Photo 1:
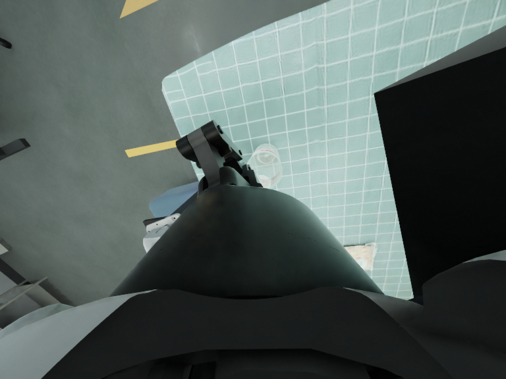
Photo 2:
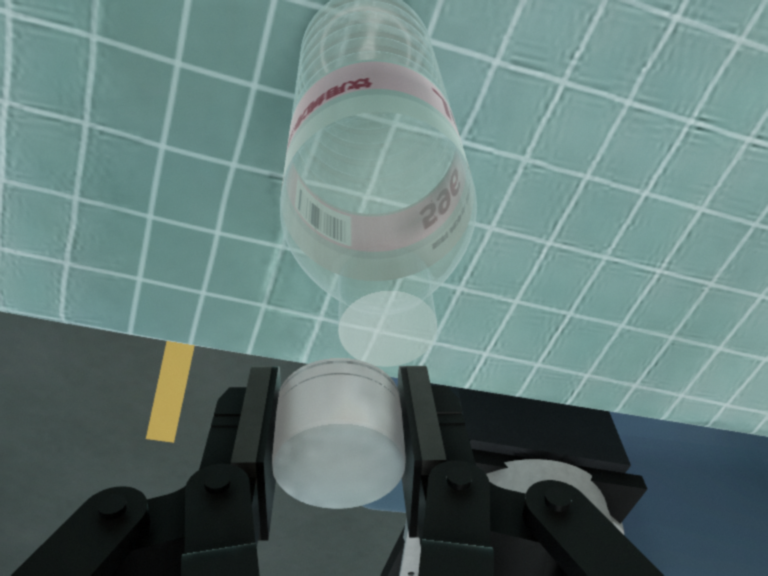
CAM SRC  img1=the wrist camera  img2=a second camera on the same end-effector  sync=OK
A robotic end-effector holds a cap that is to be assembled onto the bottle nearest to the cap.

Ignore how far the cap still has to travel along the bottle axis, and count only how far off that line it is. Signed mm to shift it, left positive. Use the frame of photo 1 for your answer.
-16 mm

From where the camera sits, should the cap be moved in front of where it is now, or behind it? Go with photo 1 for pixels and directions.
behind

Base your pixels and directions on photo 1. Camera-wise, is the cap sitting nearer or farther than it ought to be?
nearer
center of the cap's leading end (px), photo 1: [249, 183]
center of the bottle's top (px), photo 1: [261, 184]
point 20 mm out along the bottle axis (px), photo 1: [260, 189]
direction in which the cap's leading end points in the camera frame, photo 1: [0.12, -0.39, 0.91]
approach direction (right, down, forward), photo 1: [0.11, -0.39, 0.91]
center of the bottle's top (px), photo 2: [388, 330]
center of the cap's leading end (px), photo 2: [339, 402]
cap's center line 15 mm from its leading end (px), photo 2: [339, 449]
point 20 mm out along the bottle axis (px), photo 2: [392, 384]
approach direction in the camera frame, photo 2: [-0.05, -0.60, 0.80]
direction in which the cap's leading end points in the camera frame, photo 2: [-0.05, -0.60, 0.80]
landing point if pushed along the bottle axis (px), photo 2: [339, 357]
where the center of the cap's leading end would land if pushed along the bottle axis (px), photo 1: [251, 178]

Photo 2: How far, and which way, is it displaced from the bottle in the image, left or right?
13 mm left

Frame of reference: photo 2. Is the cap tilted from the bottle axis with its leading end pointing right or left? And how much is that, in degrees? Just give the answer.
0 degrees

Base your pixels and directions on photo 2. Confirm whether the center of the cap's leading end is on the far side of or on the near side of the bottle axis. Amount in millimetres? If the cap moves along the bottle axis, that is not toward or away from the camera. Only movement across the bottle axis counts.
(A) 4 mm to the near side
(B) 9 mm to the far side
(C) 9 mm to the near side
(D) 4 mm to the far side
B
